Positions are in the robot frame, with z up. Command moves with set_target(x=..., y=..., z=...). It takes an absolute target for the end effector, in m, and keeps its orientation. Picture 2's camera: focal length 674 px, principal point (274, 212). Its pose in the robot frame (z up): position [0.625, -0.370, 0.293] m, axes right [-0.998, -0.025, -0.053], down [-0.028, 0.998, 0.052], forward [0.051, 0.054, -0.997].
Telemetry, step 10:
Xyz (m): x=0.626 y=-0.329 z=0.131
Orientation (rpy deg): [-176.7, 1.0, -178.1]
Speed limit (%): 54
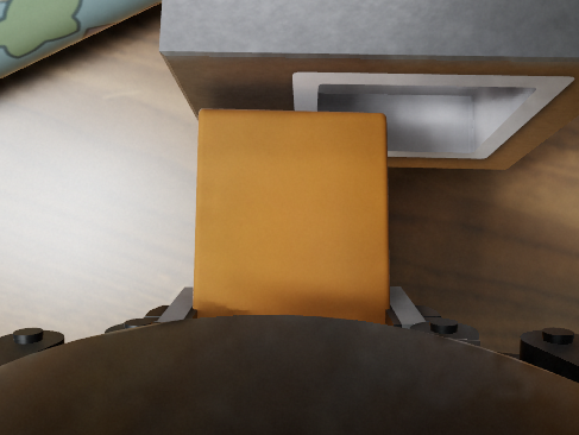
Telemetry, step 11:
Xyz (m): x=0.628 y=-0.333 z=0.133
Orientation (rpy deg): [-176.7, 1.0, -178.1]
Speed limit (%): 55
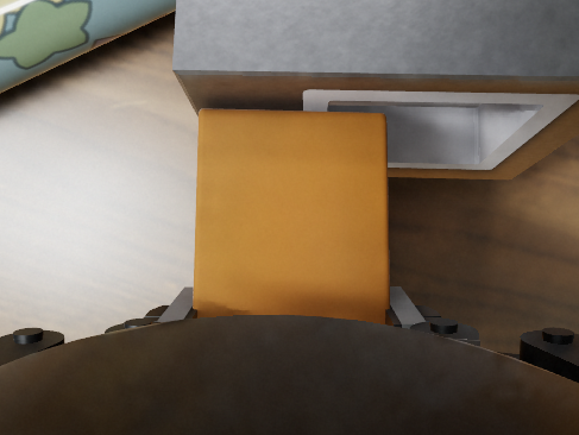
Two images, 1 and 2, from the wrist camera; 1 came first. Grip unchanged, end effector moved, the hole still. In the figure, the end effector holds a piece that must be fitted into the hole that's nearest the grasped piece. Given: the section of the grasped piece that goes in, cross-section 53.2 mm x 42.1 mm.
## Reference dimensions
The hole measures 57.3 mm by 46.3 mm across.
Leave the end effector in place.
set_target(x=0.628, y=-0.333, z=0.133)
